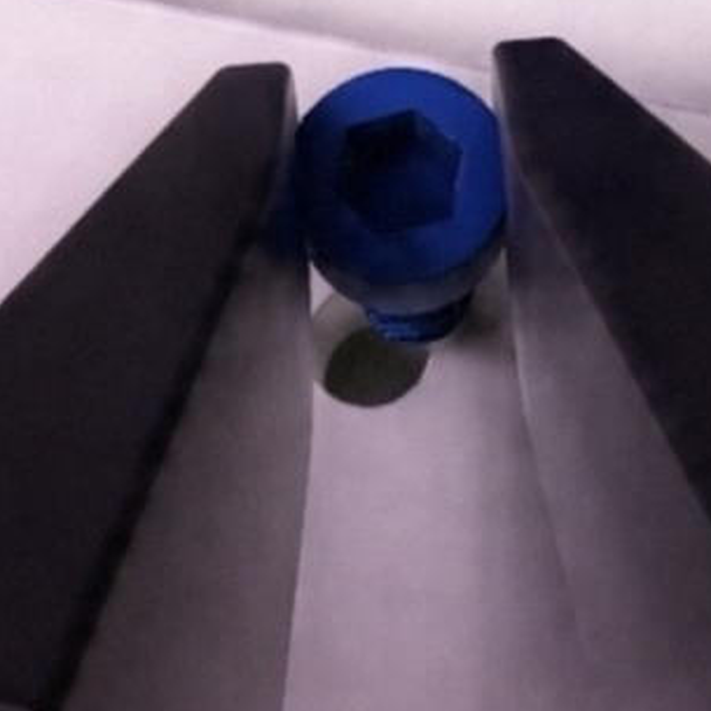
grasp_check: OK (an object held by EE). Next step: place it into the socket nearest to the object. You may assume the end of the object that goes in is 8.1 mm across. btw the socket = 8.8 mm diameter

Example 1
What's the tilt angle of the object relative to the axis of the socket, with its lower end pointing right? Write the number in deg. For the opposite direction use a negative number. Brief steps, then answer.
Lower end at (416, 288)
20 mm back along its center line: (404, 212)
If it were straight, that would be at (403, 205)
The difference has a component of 0.9 px right
At about 16.63 px/mm, that's 0.9 / 16.63 = 0.1 mm
Its top leans asin(0.1 / 20) = 0° that way
Answer: 0

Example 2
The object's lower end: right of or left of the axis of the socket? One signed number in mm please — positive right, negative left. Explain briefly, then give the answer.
Lower end at (416, 288), socket at (369, 342)
Gap along the axis ≈ 3.4 mm
Pushed straight in, it lands at (417, 299)
Its miss has a component of 48.5 px right
Scale that way ≈ 13.72 px/mm
Offset = 48.5 / 13.72 = 3.5 mm
Answer: 3.5

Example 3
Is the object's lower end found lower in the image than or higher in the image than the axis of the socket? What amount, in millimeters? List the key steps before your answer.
Lower end at (416, 288), socket at (369, 342)
Gap along the axis ≈ 3.4 mm
Pushed straight in, it lands at (417, 299)
Its miss has a component of 42.8 px up in the image
Scale that way ≈ 13.63 px/mm
Offset = 42.8 / 13.63 = 3.1 mm
Answer: higher, 3.1 mm

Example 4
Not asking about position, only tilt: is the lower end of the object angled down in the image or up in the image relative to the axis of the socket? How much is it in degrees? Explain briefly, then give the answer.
Lower end at (416, 288)
20 mm back along its center line: (404, 212)
If it were straight, that would be at (403, 205)
The difference has a component of 6.1 px down in the image
At about 16.05 px/mm, that's 6.1 / 16.05 = 0.4 mm
Its top leans asin(0.4 / 20) = 1° that way, so its lower end points up in the image
Answer: up, 1°

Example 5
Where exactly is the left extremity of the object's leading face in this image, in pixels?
(358, 288)

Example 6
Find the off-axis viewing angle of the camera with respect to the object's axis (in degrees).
13°

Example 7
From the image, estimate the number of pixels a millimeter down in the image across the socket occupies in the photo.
13.8

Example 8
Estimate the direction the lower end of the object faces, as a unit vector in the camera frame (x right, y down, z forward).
[0.04, 0.39, 0.92]

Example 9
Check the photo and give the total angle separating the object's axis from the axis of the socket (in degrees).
1°

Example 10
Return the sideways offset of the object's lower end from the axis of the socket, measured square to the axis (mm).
4.7 mm
